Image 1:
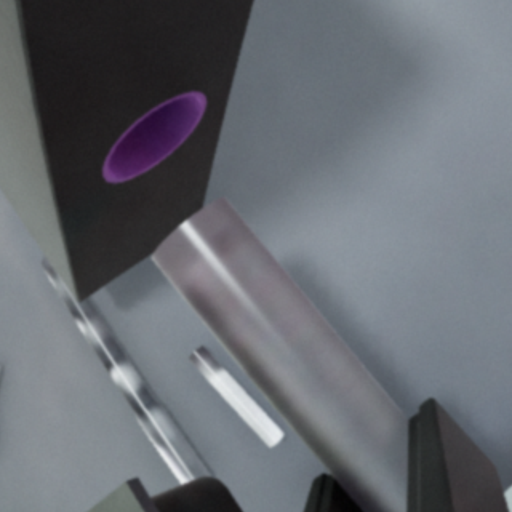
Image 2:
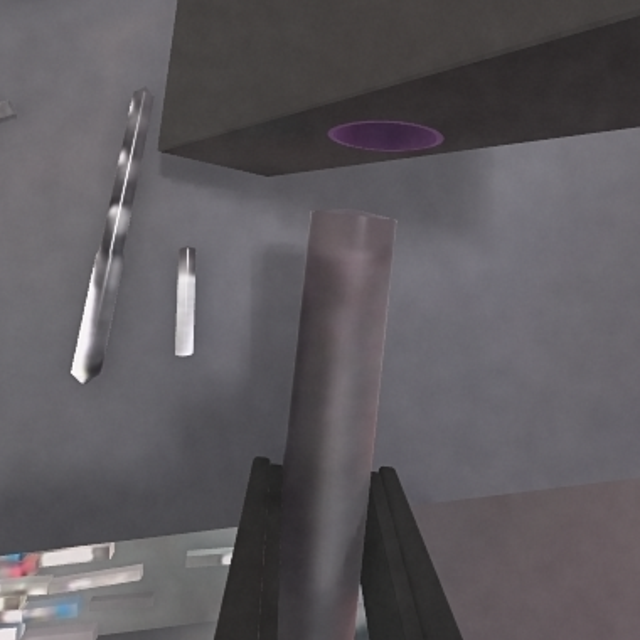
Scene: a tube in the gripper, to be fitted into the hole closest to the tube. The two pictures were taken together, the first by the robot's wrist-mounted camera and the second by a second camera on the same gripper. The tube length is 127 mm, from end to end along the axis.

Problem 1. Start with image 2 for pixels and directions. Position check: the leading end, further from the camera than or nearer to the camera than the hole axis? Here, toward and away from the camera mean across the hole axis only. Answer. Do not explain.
nearer

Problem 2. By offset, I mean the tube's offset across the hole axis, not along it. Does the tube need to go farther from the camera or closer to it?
Farther from the camera, by 1.5 mm.

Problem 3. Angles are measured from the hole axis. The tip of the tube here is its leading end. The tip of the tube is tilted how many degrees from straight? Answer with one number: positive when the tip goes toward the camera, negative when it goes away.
+6°

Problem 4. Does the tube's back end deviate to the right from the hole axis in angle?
no

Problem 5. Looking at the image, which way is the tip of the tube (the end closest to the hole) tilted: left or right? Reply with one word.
right

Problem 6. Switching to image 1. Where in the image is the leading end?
(184, 223)

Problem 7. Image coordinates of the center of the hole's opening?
(155, 138)

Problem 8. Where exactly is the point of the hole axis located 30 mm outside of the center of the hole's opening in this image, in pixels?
(237, 243)

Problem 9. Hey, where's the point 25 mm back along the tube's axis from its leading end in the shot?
(258, 314)

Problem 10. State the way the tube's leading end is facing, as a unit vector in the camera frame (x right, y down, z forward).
[-0.63, -0.77, -0.02]

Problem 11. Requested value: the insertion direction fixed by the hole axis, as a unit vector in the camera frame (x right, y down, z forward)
[-0.63, -0.77, 0.09]

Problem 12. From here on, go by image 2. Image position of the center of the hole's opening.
(384, 137)

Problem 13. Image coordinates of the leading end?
(354, 209)

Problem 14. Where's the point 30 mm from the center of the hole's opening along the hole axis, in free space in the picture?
(378, 258)

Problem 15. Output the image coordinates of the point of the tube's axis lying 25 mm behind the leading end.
(343, 313)

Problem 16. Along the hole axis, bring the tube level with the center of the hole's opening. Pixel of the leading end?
(358, 135)

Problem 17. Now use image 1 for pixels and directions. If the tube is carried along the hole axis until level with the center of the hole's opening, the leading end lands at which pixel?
(135, 159)
